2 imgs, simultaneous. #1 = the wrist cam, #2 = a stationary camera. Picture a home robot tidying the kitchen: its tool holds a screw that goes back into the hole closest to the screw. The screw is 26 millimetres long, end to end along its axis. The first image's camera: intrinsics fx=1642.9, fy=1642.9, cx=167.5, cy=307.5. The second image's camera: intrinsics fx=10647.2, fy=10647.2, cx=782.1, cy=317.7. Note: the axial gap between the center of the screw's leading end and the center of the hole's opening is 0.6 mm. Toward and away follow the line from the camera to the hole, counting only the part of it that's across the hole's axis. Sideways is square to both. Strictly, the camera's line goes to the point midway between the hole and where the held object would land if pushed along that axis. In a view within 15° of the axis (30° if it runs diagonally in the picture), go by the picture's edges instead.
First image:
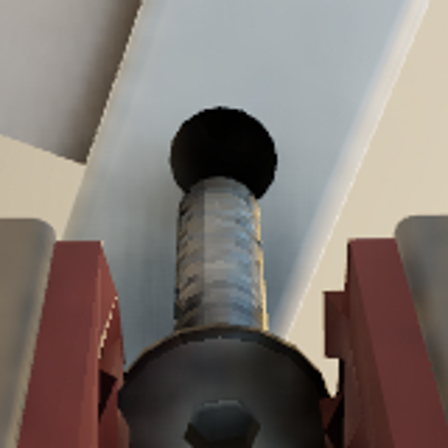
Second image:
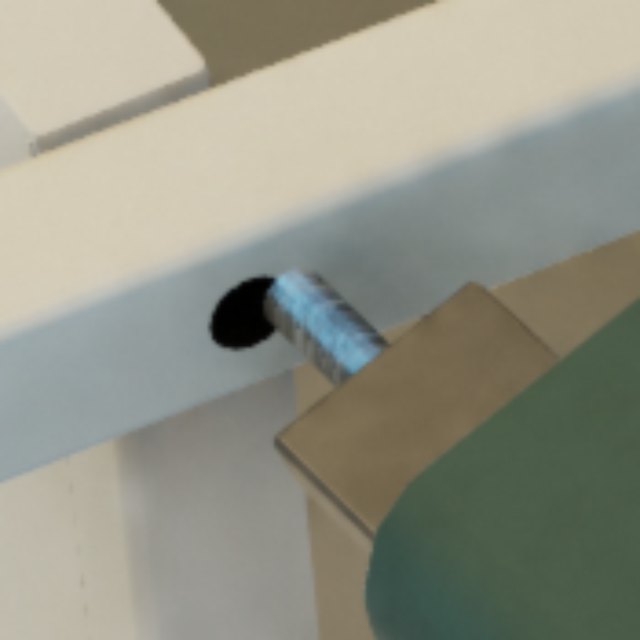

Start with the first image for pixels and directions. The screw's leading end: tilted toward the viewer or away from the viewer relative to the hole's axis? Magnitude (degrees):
Toward, 1.3 degrees

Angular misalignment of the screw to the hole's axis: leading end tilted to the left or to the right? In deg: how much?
Left, 8.5 degrees

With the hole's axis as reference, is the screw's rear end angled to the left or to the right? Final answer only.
Right

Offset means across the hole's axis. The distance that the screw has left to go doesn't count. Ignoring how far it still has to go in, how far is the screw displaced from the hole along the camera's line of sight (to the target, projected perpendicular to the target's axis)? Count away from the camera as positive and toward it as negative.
+3 mm

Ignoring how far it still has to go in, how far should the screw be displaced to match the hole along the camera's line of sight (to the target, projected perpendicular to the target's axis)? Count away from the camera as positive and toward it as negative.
-3 mm
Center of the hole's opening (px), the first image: [223, 159]
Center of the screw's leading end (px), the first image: [218, 210]
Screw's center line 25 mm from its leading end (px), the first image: [221, 423]
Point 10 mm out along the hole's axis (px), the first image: [200, 213]
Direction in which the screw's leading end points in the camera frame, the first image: [0.02, -0.44, 0.90]
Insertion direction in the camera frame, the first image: [0.15, -0.37, 0.92]
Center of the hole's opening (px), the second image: [250, 312]
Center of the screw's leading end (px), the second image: [289, 294]
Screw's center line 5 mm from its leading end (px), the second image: [324, 327]
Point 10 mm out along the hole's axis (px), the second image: [317, 397]
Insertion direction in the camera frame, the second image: [-0.50, -0.59, 0.64]
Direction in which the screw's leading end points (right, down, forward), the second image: [-0.51, -0.47, 0.72]
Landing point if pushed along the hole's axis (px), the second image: [286, 289]
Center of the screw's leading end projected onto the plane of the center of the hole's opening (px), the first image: [219, 207]
